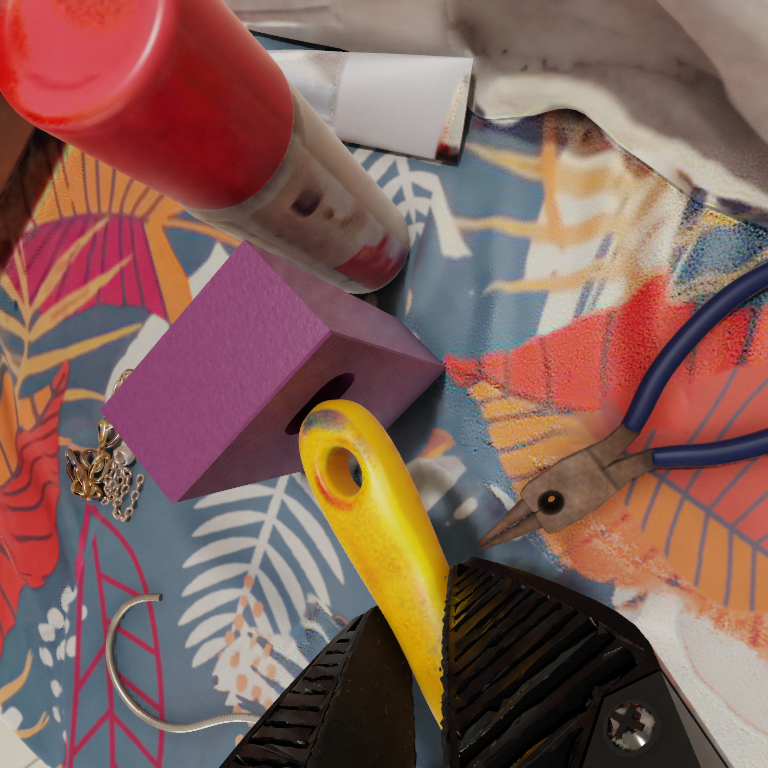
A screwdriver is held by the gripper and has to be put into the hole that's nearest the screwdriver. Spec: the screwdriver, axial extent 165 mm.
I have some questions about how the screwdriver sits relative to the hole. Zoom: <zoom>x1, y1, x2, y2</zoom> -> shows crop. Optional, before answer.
<zoom>110, 298, 580, 768</zoom>
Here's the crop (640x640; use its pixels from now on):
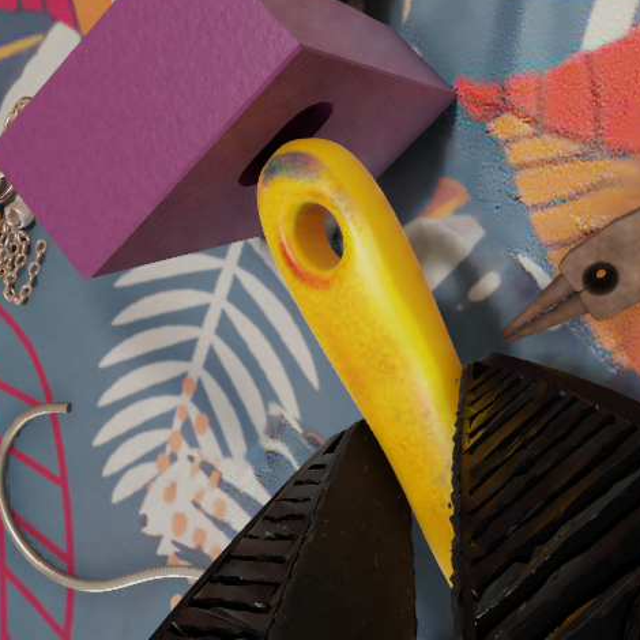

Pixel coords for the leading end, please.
[287, 142]

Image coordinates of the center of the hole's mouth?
[286, 144]

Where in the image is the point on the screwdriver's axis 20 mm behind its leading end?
[344, 256]

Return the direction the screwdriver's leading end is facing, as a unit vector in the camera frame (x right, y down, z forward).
[-0.46, -0.85, 0.26]

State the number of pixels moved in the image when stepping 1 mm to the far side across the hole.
1.7

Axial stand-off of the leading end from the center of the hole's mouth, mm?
2.8 mm

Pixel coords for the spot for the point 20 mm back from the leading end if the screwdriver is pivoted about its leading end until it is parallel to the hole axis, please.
[372, 237]

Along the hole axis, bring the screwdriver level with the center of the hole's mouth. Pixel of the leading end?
[276, 130]

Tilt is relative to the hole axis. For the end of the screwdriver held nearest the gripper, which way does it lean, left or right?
left

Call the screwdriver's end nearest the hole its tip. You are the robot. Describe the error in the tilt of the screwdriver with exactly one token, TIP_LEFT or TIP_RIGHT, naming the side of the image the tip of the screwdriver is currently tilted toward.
TIP_RIGHT

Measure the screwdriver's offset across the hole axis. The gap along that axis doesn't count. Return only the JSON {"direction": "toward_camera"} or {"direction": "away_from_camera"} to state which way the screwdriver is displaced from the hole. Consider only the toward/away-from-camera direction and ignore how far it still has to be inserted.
{"direction": "toward_camera"}

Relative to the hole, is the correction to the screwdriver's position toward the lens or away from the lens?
Away from the lens
